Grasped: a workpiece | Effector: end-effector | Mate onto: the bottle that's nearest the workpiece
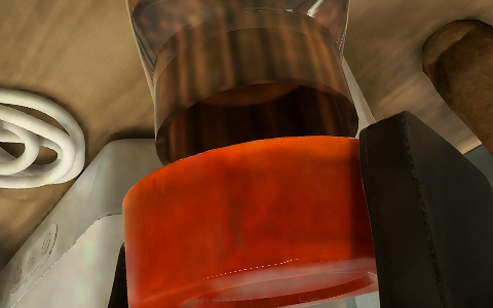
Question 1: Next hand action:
Swing the workpiece's rear end 9° toward the viewer, pivoting on its leading end. Shift the workpiece 5 mm away from the viewer. Then slide it straight on.

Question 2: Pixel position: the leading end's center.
[264, 194]

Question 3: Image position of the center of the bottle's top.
[257, 141]

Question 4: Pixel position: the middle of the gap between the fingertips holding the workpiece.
[280, 194]

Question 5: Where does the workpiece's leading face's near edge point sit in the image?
[255, 138]

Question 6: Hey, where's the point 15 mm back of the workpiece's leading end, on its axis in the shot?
[280, 293]

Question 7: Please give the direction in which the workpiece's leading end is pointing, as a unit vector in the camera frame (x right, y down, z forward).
[-0.12, -0.86, 0.49]

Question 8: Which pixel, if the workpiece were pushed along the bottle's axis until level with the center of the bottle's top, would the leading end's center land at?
[253, 126]

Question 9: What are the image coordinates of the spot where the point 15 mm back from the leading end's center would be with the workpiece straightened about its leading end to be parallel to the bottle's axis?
[279, 289]
